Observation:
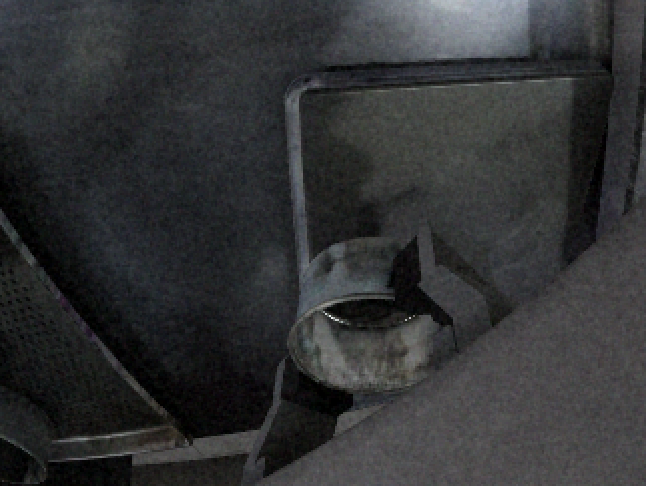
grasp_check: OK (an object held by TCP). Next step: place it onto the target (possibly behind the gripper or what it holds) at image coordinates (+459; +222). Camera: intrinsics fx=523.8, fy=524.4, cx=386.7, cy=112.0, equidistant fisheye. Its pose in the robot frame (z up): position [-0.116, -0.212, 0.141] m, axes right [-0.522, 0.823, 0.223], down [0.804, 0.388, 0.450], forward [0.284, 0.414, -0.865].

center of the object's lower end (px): (372, 284)
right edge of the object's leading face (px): (438, 267)
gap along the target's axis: 23 mm
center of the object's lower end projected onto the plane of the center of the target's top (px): (357, 234)
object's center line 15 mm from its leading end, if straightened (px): (383, 324)
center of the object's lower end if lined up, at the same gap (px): (484, 268)

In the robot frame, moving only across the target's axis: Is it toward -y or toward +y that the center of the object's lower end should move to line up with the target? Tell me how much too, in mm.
30 mm +y

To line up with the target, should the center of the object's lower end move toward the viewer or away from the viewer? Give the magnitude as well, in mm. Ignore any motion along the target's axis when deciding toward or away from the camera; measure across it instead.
12 mm away

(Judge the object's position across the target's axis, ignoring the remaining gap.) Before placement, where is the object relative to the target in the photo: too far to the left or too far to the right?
It's too far to the left.

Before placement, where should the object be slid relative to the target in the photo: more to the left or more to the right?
It should be slid more to the right.

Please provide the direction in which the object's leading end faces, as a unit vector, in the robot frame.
[-0.10, 0.16, -0.98]

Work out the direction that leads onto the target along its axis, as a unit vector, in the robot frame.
[0.00, 0.00, -1.00]

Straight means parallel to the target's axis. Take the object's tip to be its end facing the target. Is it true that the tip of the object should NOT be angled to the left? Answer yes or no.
no

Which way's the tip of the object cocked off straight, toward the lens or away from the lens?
Away

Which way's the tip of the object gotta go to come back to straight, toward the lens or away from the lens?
Toward
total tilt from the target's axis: 11.0 deg
